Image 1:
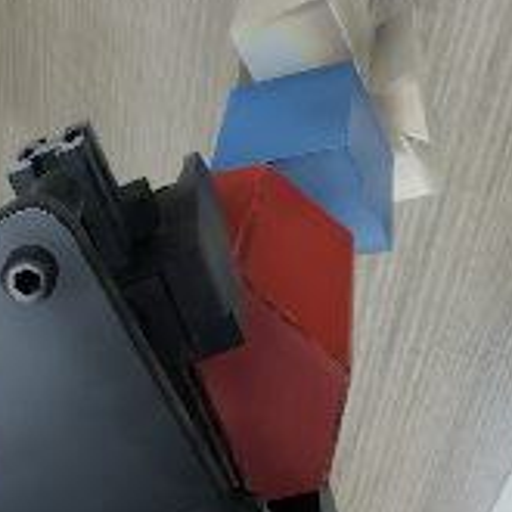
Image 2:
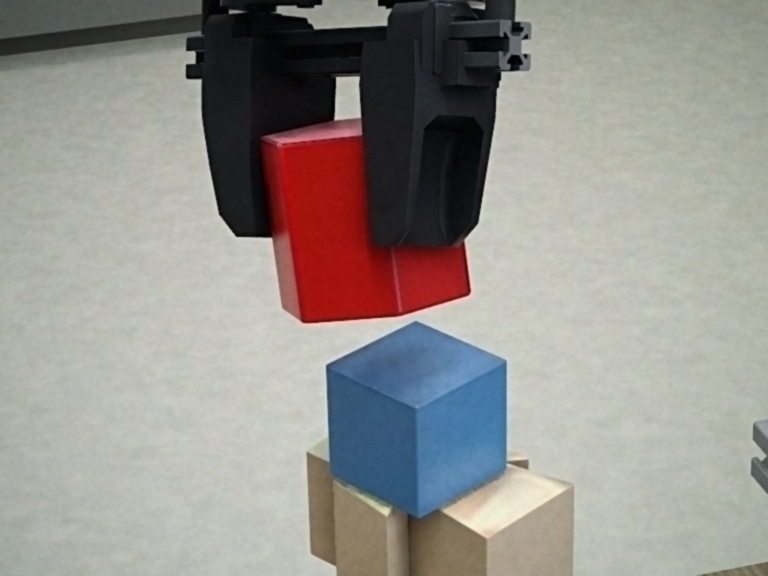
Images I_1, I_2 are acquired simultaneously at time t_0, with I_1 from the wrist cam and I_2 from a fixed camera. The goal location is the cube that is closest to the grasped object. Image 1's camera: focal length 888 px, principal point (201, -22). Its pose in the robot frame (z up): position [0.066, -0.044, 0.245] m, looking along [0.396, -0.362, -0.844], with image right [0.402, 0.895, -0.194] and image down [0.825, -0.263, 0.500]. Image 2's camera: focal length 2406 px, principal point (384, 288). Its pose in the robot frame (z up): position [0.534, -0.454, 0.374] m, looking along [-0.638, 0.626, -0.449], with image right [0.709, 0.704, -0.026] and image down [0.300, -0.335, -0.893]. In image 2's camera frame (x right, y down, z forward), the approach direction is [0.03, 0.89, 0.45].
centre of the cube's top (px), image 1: (300, 212)
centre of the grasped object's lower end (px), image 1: (245, 264)
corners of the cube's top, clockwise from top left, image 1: (205, 173), (346, 144), (394, 252), (259, 273)
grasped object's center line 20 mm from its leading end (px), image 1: (229, 323)
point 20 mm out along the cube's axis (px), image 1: (289, 288)
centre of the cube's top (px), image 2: (416, 361)
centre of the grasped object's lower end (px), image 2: (375, 303)
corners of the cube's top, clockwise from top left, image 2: (323, 364), (415, 318), (509, 359), (416, 407)
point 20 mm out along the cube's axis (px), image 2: (414, 284)
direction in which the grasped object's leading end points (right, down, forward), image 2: [0.13, 0.98, 0.16]
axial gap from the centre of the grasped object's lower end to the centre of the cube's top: 17 mm
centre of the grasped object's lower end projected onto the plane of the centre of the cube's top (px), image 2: (377, 367)
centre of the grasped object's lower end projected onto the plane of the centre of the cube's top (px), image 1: (257, 202)
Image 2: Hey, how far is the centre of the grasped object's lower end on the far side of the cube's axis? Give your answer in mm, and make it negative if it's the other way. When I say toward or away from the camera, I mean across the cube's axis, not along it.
-2
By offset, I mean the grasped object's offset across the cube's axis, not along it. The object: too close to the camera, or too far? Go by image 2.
Too close
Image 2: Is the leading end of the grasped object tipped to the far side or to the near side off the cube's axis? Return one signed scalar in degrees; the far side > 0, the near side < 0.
-17
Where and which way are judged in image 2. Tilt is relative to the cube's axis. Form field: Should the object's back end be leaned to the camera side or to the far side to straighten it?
The back end should be leaned 17° to the camera side.
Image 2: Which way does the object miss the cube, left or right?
left
